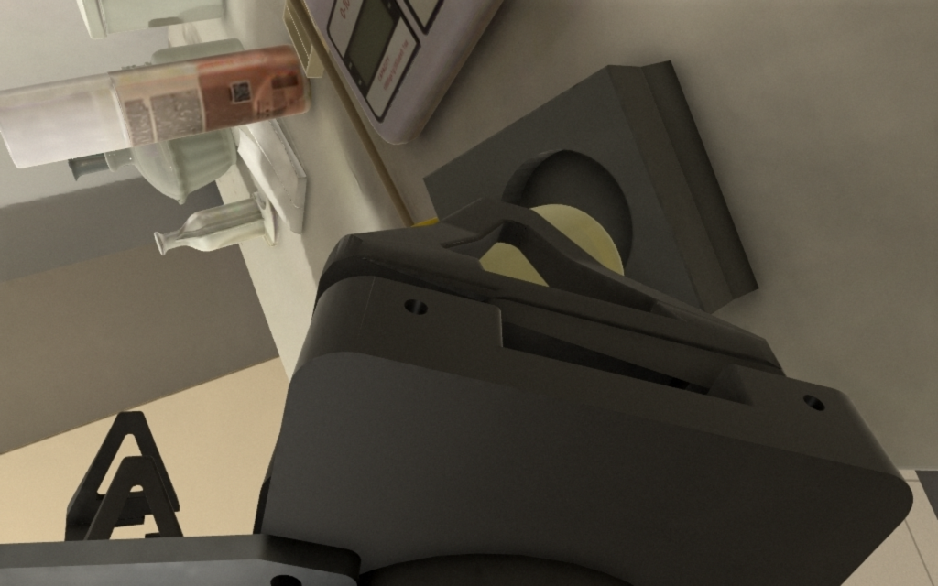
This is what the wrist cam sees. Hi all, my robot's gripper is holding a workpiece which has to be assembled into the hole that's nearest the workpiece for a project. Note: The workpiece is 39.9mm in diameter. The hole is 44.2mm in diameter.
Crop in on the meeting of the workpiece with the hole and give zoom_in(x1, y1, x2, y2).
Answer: zoom_in(440, 120, 800, 480)
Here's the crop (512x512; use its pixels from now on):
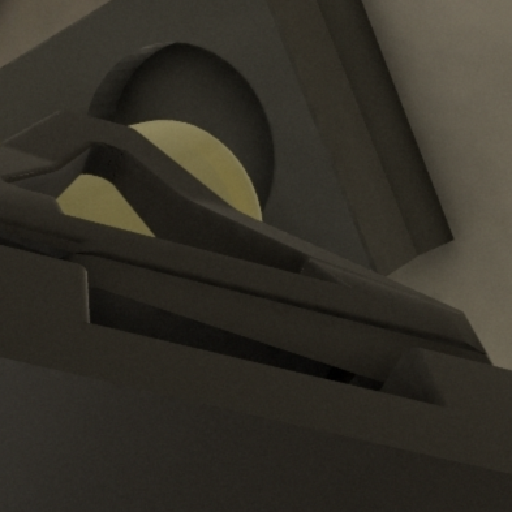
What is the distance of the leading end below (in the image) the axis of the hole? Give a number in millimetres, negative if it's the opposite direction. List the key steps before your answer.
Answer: Leading end at (177, 220), hole at (172, 154)
Gap along the axis ≈ 6.0 mm
Pushed straight in, it lands at (193, 214)
Its miss has a component of 63.0 px down in the image
Scale that way ≈ 4.99 px/mm
Offset = 63.0 / 4.99 = 12.6 mm
Answer: 12.6
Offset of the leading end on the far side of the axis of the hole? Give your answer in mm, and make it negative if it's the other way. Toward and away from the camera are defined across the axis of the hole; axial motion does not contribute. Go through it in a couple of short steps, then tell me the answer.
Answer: Leading end at (177, 220), hole at (172, 154)
Gap along the axis ≈ 6.0 mm
Pushed straight in, it lands at (193, 214)
Its miss has a component of 1.4 px towards the camera
Scale that way ≈ 4.25 px/mm
Offset = 1.4 / 4.25 = 0.3 mm
Answer: -0.3
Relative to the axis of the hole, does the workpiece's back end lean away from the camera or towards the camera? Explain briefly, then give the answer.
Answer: Leading end at (177, 220)
10 mm back along its center line: (147, 231)
If it were straight, that would be at (149, 230)
The difference has a component of 2.7 px away from the camera
At about 4.35 px/mm, that's 2.7 / 4.35 = 0.6 mm
Its back end leans asin(0.6 / 10) = 3° that way, so its leading end points towards the camera
Answer: away
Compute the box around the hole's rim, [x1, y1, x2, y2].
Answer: [83, 41, 274, 261]
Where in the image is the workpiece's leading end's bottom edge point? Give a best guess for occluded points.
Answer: (208, 315)
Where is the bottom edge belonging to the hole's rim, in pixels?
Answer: (206, 259)
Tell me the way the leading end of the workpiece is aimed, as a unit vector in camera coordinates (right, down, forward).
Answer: [0.67, -0.23, 0.70]
